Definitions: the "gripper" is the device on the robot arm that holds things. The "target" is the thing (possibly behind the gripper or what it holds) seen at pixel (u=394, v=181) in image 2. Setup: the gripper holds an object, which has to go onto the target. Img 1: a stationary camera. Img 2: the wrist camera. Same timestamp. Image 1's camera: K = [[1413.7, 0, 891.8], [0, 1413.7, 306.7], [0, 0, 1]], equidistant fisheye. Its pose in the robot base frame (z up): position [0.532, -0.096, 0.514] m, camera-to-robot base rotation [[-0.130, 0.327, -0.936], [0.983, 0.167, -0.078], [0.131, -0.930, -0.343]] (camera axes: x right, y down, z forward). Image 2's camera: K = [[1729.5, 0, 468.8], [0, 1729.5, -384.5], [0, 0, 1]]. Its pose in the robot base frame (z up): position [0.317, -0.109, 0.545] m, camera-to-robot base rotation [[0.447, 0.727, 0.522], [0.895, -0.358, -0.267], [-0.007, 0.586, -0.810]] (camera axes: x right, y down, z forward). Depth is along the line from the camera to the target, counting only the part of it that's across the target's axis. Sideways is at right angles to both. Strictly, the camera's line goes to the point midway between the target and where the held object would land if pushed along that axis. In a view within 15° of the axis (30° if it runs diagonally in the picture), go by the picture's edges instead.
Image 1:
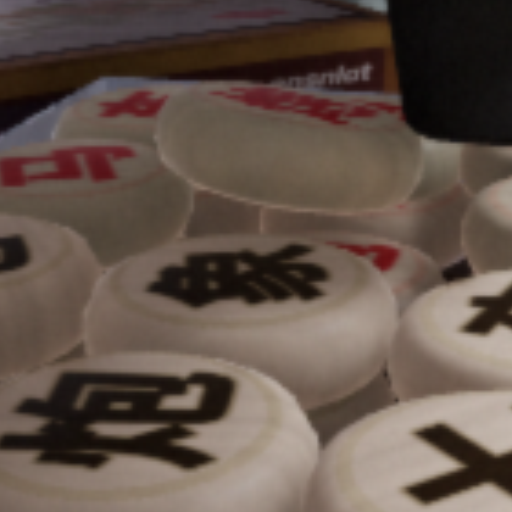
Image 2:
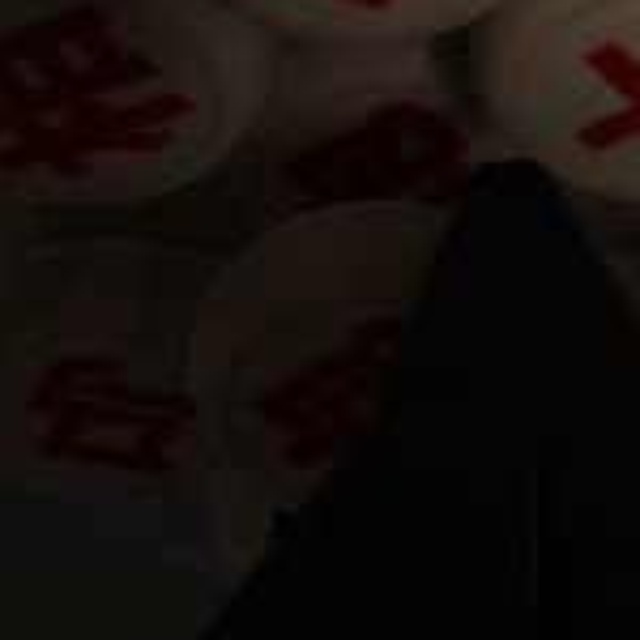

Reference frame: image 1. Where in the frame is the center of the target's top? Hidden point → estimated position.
(320, 264)

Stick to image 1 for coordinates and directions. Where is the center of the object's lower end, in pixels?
(283, 185)

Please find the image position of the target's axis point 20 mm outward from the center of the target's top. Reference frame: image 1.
(322, 68)

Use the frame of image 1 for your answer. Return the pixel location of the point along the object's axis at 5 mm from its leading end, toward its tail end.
(291, 134)

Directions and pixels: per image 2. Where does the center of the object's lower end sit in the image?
(384, 320)

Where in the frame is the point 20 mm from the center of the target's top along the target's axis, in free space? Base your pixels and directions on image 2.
(381, 440)

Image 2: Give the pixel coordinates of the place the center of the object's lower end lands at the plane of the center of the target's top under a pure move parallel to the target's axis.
(389, 214)

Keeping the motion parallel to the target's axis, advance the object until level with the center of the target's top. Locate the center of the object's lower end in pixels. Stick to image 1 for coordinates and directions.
(283, 271)

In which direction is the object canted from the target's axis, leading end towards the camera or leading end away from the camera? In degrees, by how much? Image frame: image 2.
11 degrees away

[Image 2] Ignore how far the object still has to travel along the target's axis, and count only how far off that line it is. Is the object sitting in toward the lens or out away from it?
out

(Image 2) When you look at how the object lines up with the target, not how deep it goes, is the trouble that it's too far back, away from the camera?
Yes
